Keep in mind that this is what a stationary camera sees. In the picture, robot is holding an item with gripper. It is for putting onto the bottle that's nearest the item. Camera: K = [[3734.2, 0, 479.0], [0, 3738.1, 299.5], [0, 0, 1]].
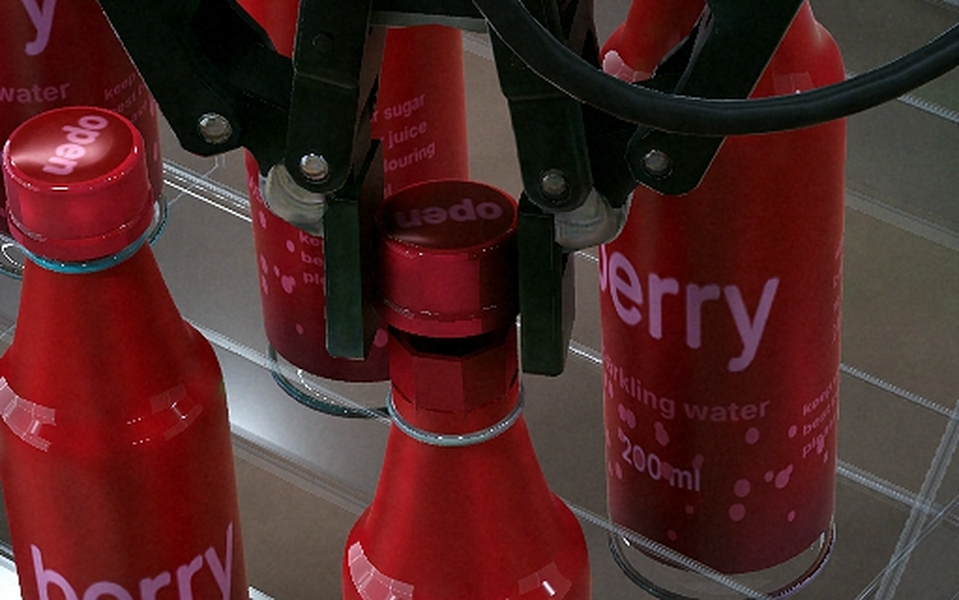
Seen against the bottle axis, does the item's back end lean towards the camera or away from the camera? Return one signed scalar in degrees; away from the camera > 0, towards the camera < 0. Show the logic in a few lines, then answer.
Lower end at (450, 295)
10 mm back along its center line: (449, 248)
If it were straight, that would be at (447, 252)
The difference has a component of 4.3 px away from the camera
At about 3.42 px/mm, that's 4.3 / 3.42 = 1.3 mm
Its back end leans asin(1.3 / 10) = 7° that way, so its lower end points towards the camera
Answer: +7

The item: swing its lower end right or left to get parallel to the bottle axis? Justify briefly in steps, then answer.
Lower end at (450, 295)
10 mm back along its center line: (449, 248)
If it were straight, that would be at (447, 252)
The difference has a component of 1.5 px right
At about 5.46 px/mm, that's 1.5 / 5.46 = 0.3 mm
Its back end leans asin(0.3 / 10) = 2° that way, so its lower end points left
Answer: Right

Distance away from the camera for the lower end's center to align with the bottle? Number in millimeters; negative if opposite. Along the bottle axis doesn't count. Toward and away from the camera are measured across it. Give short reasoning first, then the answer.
Lower end at (450, 295), bottle at (451, 321)
Gap along the axis ≈ 5.7 mm
Pushed straight on, it lands at (451, 318)
Its miss has a component of 2.3 px away from the camera
Scale that way ≈ 3.45 px/mm
Offset = 2.3 / 3.45 = 0.7 mm
Answer: -0.7
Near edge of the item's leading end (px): (453, 337)
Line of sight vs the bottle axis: 50 deg
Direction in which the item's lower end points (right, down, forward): [0.02, 0.84, 0.53]
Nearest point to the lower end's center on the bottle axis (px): (450, 297)
